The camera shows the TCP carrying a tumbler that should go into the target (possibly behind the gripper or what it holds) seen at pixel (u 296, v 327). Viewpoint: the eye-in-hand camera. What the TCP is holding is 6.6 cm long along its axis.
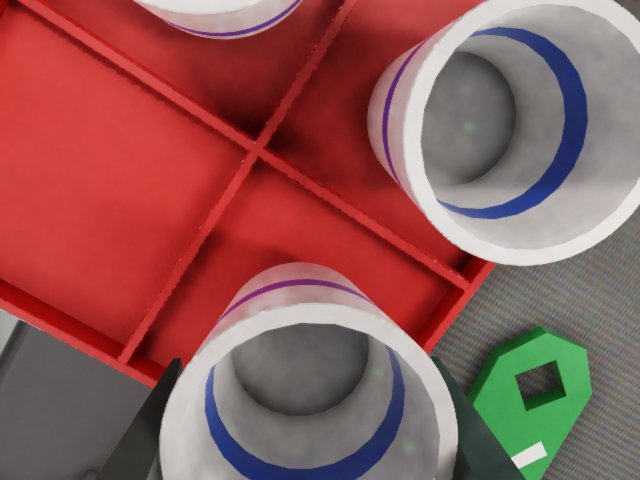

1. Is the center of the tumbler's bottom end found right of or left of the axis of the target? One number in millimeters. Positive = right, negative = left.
0.4

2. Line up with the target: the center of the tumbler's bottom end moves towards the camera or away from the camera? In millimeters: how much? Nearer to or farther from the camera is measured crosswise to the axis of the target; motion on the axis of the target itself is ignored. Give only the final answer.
Away, 1.1 mm

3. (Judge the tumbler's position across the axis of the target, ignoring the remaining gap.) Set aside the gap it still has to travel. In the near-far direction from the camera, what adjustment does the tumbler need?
Move it farther from the camera.

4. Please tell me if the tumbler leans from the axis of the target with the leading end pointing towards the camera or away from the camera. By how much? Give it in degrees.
Away, 7.4 degrees
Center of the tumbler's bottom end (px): [299, 337]
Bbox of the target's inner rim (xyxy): [124, 156, 466, 473]
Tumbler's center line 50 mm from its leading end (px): [307, 410]
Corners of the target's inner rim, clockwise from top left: [258, 156], [466, 291], [329, 473], [124, 364]
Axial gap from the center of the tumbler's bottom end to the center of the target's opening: 9.3 mm
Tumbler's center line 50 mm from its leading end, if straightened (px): [309, 439]
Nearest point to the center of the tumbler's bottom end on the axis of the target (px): [298, 340]
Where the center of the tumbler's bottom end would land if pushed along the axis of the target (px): [297, 324]
